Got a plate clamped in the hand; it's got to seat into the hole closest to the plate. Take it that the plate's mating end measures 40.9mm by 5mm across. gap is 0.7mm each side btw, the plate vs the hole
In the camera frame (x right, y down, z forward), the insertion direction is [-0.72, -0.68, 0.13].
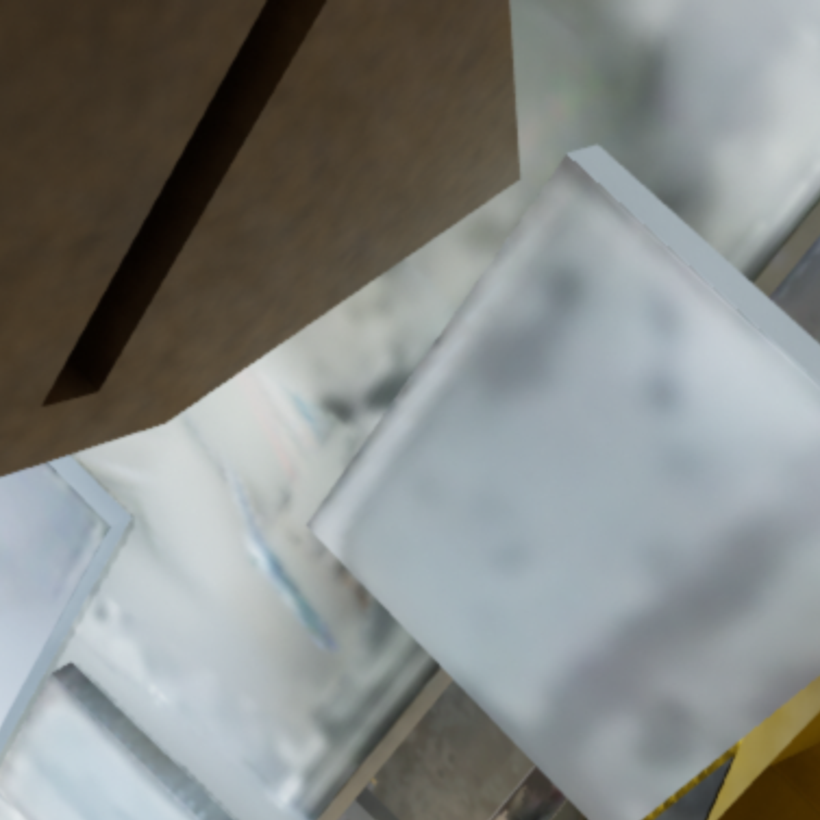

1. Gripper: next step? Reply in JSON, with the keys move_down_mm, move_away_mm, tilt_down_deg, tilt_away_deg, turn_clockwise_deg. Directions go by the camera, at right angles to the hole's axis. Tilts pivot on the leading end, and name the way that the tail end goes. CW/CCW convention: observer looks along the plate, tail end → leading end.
{"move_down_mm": 4.4, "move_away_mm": -3.5, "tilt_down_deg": -1, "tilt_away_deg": 1, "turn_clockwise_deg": 10}
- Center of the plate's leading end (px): [430, 353]
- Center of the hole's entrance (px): [184, 198]
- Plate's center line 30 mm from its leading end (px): [723, 639]
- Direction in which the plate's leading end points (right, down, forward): [-0.71, -0.69, 0.14]
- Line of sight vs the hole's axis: 62°
